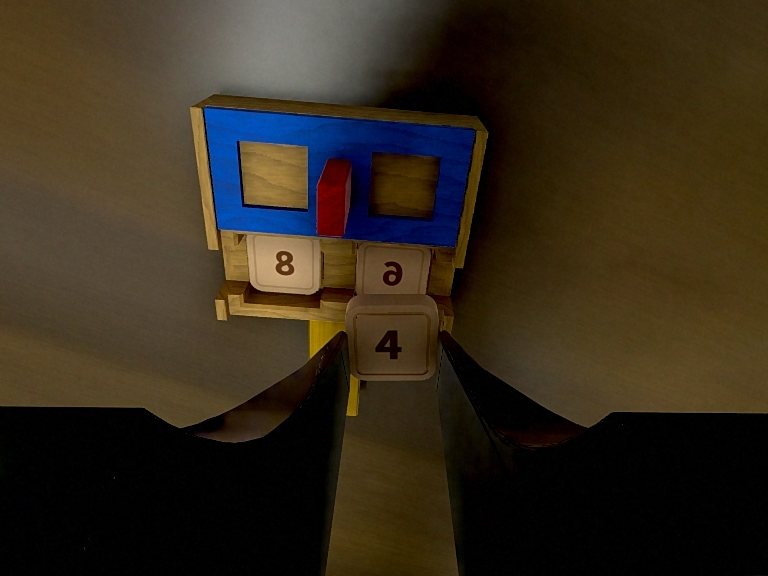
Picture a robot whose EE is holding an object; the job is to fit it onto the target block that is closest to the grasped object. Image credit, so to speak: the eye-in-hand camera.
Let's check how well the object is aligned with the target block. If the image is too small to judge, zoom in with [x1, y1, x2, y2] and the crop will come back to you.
[290, 160, 520, 390]
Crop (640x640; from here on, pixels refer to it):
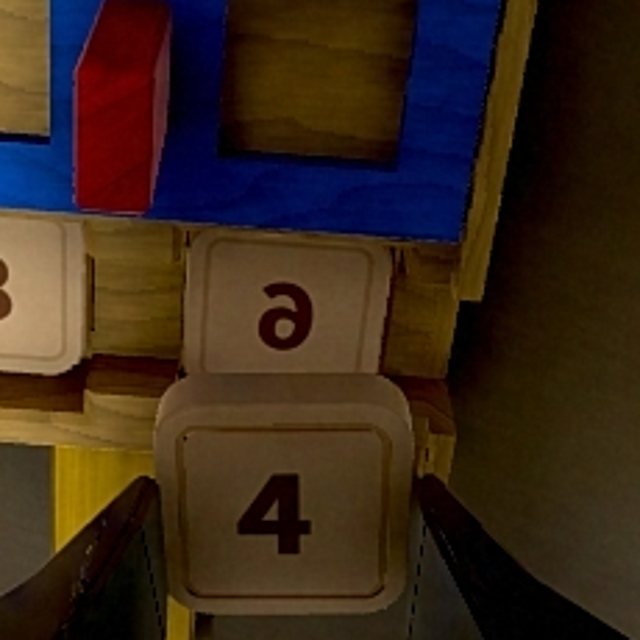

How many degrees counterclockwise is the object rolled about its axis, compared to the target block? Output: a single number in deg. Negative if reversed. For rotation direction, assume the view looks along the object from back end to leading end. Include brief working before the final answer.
Across its leading end, its midline runs from (162, 478) to (406, 477)
Matched to the target block, that would run from (162, 468) to (405, 486)
So it's rolled about 5° counterclockwise
Answer: +5

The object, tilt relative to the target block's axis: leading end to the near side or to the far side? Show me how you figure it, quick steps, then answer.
Leading end at (284, 477)
10 mm back along its center line: (283, 528)
If it were straight, that would be at (284, 533)
The difference has a component of 4.9 px to the near side
At about 7.23 px/mm, that's 4.9 / 7.23 = 0.7 mm
Its back end leans asin(0.7 / 10) = 4° that way, so its leading end points to the far side
Answer: far side

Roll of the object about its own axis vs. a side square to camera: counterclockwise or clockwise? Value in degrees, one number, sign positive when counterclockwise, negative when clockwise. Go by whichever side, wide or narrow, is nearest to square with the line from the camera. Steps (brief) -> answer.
Across its leading end, its midline runs from (162, 478) to (406, 477)
Square to the camera, that would run from (162, 476) to (406, 479)
So it's rolled about 1° counterclockwise
Answer: +1

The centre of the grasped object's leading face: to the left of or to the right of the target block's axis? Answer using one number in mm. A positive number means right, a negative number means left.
0.0

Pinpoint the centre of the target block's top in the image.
(284, 315)

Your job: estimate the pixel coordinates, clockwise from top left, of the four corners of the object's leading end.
(155, 371), (410, 369), (402, 576), (168, 576)

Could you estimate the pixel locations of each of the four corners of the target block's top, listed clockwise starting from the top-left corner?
(187, 216), (398, 231), (373, 407), (178, 393)

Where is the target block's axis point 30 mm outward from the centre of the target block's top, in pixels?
(284, 440)

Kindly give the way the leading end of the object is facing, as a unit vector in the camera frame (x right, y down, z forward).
[0.02, -0.47, 0.89]

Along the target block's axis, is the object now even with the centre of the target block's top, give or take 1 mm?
no

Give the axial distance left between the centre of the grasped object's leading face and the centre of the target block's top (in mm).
37.5 mm

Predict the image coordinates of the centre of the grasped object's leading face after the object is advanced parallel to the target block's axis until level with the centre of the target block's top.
(284, 315)
